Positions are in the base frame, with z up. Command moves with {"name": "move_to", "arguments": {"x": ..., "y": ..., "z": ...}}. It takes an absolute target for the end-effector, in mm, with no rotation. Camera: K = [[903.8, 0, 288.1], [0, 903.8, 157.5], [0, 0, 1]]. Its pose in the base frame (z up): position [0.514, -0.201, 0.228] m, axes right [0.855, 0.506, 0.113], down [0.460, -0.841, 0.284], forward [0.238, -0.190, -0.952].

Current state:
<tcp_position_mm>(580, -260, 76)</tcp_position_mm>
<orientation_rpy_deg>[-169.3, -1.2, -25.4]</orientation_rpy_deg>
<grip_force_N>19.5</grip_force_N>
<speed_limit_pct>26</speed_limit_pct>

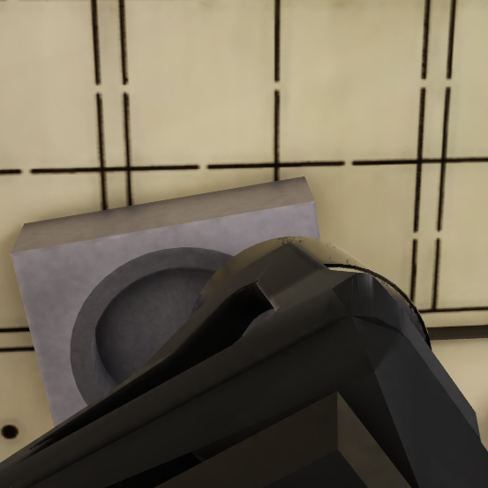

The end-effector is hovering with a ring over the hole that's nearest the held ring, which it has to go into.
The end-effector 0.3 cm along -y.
{"name": "move_to", "arguments": {"x": 580, "y": -263, "z": 76}}

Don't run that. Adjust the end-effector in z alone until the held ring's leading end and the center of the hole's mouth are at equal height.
{"name": "move_to", "arguments": {"x": 580, "y": -260, "z": 38}}
